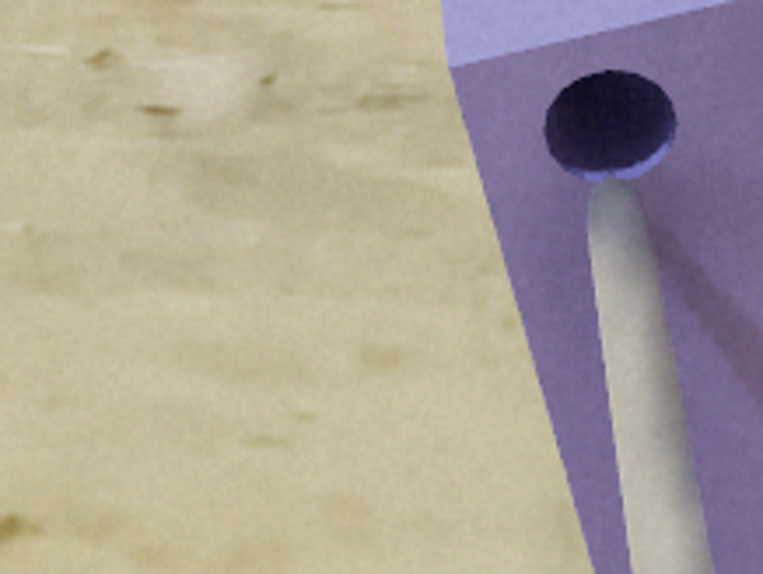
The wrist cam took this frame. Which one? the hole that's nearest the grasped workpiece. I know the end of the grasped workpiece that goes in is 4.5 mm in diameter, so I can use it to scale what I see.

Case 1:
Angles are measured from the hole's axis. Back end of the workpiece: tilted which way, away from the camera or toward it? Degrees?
Toward the camera, 12.1°

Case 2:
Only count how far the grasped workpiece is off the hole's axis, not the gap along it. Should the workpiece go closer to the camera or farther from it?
Closer

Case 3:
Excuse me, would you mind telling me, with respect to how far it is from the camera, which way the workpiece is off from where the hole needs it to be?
Too far from the camera
